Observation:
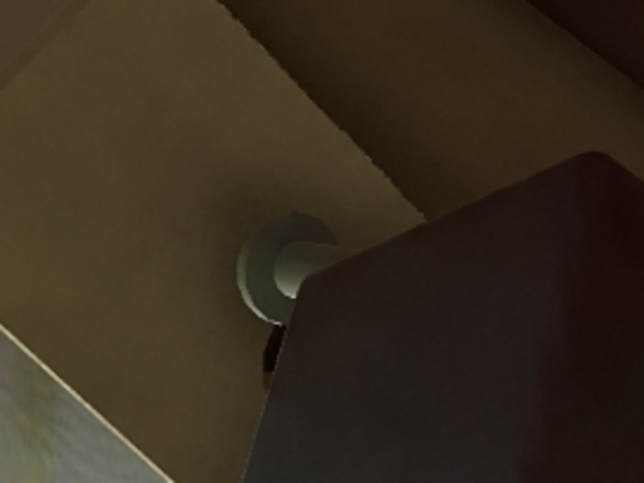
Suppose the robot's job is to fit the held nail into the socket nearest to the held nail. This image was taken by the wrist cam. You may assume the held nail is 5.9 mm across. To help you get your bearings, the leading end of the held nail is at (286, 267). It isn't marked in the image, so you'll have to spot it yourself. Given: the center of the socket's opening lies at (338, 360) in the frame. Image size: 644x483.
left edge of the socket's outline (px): (261, 370)
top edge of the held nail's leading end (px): (283, 211)
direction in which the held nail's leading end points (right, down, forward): [-0.54, 0.07, 0.84]
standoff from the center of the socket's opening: 5.0 mm
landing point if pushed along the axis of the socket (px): (256, 247)
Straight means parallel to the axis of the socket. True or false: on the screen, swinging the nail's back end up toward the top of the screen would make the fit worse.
True
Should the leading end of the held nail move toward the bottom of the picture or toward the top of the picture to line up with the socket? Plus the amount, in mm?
7.0 mm down
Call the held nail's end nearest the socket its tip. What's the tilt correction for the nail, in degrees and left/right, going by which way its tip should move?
9° right
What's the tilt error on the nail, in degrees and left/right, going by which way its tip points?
9° left
